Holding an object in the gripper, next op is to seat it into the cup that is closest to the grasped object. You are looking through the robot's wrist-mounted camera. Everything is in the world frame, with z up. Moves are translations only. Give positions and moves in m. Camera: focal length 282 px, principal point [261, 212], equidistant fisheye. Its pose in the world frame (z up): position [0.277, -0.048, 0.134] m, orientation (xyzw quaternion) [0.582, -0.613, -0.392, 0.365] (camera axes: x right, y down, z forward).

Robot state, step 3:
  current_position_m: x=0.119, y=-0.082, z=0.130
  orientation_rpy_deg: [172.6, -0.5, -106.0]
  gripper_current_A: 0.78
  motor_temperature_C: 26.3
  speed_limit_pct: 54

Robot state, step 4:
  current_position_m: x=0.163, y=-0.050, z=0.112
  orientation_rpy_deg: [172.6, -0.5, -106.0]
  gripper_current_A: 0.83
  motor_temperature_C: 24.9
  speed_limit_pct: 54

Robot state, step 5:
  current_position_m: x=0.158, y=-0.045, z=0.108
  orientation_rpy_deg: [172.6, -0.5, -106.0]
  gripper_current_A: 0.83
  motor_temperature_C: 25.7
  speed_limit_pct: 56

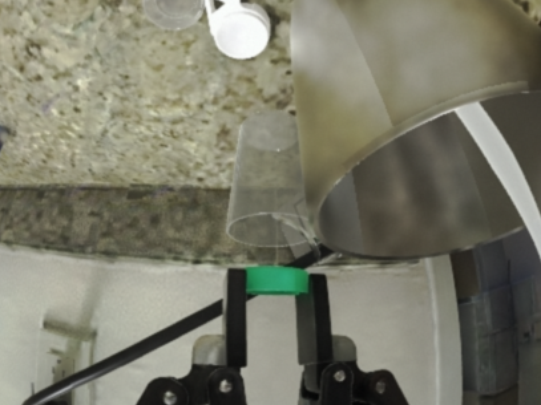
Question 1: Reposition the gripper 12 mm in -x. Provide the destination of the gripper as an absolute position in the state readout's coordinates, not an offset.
x=0.146, y=-0.045, z=0.108
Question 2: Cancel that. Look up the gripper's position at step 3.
x=0.119, y=-0.082, z=0.130
